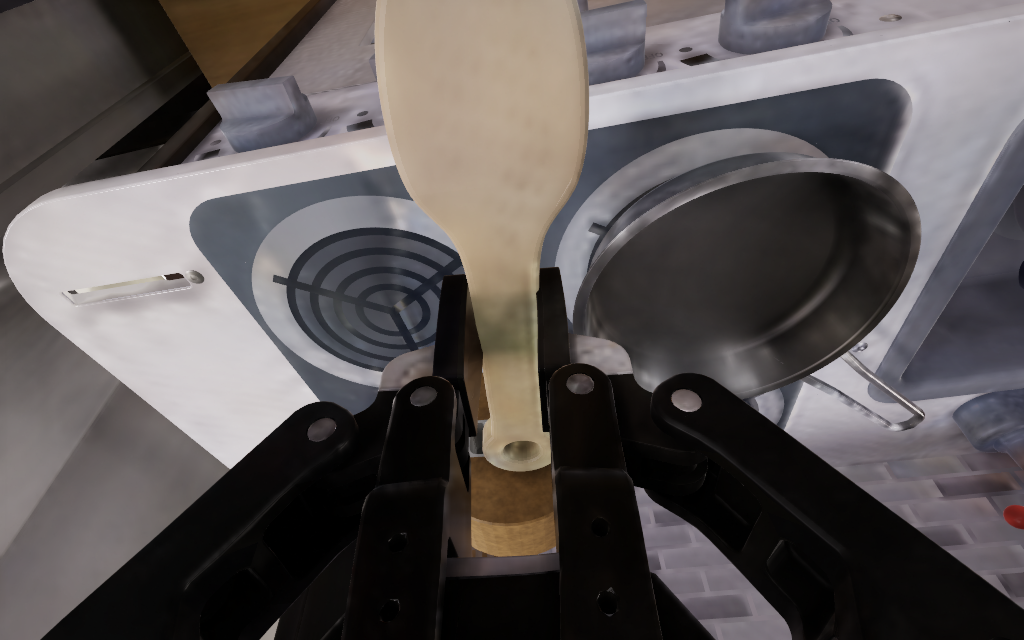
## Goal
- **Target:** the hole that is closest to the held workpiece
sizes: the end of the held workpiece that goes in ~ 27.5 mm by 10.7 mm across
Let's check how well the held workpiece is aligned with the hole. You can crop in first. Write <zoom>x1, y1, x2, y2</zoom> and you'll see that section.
<zoom>410, 270, 710, 570</zoom>
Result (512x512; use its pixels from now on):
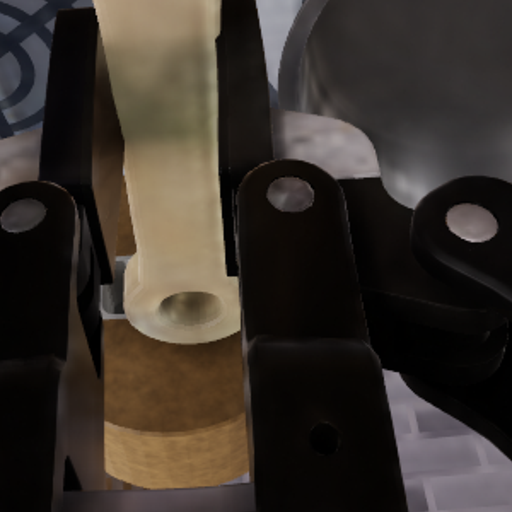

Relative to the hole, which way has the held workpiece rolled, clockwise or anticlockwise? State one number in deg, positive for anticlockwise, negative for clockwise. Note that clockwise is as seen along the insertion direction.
1

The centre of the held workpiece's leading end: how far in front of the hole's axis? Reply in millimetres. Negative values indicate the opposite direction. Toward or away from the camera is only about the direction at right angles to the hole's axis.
12

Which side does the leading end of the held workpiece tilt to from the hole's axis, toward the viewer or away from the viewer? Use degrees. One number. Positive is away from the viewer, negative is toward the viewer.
-3

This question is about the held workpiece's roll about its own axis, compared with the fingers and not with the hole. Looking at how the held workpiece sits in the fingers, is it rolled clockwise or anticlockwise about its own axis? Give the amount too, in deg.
0°

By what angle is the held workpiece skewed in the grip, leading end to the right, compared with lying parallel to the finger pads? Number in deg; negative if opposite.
0
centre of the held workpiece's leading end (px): (193, 325)
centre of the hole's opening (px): (169, 283)
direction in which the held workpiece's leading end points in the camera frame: [0.07, 0.74, 0.67]
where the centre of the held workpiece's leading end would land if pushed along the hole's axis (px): (193, 327)
